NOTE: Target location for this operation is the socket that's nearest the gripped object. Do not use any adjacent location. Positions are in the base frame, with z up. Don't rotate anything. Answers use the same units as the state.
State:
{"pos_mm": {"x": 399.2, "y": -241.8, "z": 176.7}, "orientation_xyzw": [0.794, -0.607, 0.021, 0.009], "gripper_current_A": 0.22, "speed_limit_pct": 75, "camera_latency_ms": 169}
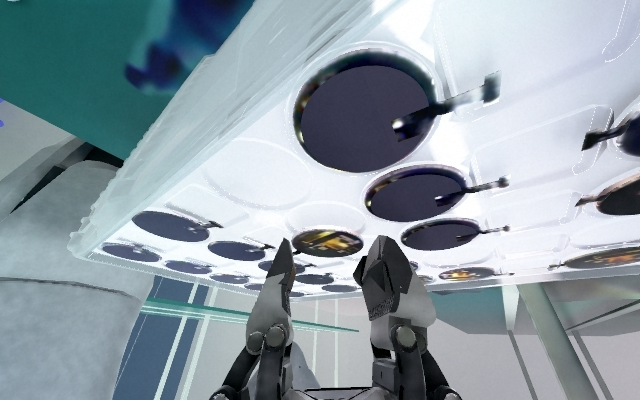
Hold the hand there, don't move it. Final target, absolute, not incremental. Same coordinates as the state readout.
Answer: {"x": 399.2, "y": -241.8, "z": 176.7}
